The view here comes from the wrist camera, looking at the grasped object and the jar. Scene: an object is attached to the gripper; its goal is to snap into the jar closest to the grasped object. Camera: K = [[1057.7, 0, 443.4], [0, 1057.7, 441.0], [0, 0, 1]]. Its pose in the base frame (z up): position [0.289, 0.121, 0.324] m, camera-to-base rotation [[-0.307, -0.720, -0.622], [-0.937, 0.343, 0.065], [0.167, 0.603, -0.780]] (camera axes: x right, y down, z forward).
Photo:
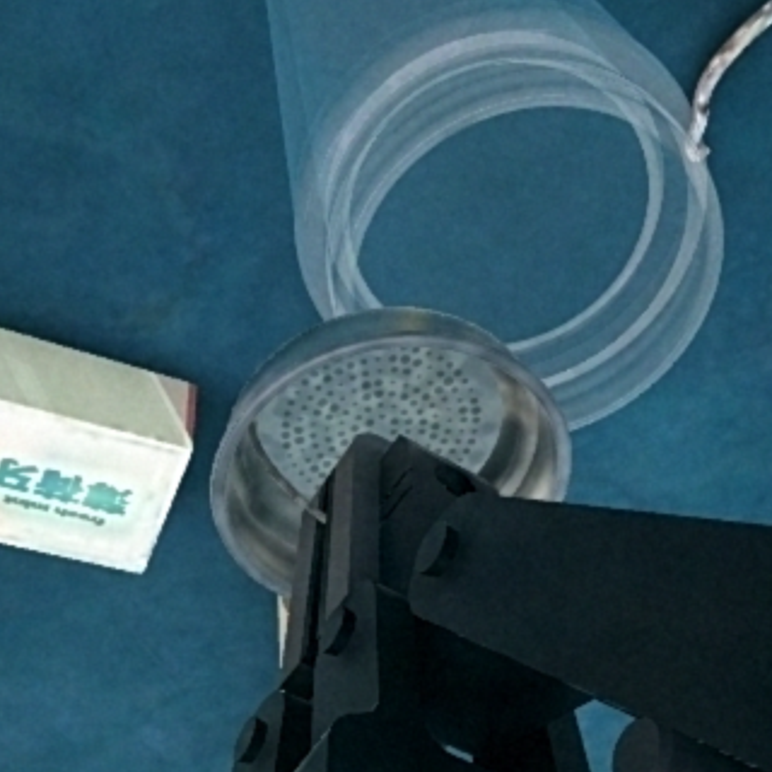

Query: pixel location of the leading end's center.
(382, 426)
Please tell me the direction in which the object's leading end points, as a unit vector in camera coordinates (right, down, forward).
[-0.18, -0.61, 0.77]
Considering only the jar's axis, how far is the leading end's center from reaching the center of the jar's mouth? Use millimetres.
3.2 mm
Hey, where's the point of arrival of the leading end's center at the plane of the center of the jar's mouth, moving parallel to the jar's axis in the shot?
(379, 414)
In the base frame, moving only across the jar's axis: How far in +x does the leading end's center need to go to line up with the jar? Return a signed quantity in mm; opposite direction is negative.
11.9
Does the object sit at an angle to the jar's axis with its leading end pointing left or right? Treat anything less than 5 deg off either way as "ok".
ok
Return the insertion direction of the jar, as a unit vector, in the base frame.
[0.00, 0.00, -1.00]
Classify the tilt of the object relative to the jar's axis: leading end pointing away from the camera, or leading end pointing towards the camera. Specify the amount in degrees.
1 deg towards
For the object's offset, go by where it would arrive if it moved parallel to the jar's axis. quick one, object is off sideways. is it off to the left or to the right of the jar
to the left
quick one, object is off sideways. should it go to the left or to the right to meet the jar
to the right
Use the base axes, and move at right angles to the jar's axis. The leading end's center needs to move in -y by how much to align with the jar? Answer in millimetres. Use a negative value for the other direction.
28.8
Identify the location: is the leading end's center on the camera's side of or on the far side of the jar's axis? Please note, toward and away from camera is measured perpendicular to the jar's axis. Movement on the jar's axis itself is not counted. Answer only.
far side
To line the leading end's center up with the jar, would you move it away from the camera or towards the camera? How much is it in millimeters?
13.3 mm towards
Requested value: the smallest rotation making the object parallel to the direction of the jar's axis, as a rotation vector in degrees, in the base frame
[-1, 1, 0]
